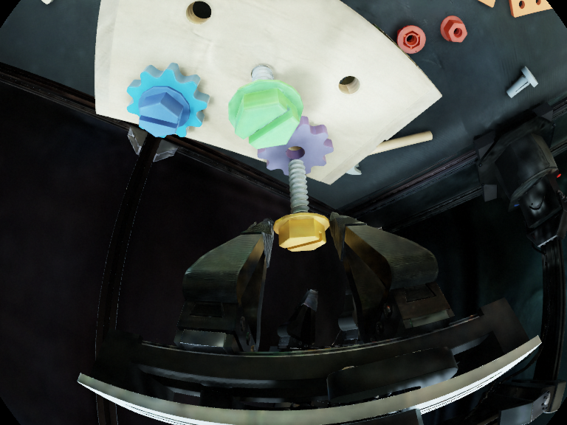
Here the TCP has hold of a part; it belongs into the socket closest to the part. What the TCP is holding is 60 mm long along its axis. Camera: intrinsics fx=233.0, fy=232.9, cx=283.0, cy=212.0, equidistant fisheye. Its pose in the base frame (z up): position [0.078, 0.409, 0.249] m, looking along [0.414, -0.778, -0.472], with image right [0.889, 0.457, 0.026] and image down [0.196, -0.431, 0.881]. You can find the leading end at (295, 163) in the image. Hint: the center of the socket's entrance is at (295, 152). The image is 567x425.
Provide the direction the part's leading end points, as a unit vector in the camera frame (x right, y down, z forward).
[-0.03, -0.89, 0.46]
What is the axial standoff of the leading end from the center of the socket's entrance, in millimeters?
6.2 mm
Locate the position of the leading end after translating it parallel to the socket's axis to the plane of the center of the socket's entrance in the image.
(295, 157)
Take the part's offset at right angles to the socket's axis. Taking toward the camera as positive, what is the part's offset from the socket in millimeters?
-4.4 mm
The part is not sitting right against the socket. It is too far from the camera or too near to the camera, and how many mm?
Too far from the camera, by 4.4 mm.
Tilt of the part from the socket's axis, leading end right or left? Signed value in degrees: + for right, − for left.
0
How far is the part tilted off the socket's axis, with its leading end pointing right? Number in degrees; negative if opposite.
0
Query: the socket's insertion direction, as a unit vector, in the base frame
[0.00, 0.00, -1.00]
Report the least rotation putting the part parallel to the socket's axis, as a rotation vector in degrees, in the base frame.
[-1, -1, 0]
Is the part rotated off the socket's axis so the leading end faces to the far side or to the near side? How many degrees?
near side, 1°
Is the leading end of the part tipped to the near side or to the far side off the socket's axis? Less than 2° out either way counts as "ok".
ok
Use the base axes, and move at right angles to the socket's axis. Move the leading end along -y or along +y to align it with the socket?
+y
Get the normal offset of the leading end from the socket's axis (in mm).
4.4 mm
